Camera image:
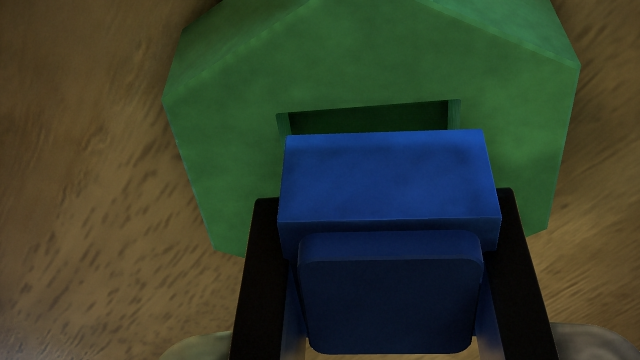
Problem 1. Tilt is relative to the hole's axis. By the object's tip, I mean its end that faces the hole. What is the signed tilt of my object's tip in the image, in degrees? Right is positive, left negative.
1.6°
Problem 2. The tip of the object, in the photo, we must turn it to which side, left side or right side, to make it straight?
left
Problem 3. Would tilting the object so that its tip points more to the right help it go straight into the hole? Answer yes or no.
no
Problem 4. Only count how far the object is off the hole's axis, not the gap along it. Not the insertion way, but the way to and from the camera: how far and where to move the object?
3.7 mm farther from the camera
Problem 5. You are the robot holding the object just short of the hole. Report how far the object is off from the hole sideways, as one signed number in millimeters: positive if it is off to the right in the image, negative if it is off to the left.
+1.9 mm
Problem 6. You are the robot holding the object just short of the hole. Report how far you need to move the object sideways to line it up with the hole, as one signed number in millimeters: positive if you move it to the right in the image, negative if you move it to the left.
-1.9 mm
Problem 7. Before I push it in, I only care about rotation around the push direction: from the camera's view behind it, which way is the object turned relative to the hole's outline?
Clockwise
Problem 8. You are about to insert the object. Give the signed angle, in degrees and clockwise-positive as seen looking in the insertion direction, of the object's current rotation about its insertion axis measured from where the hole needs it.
+1.8°
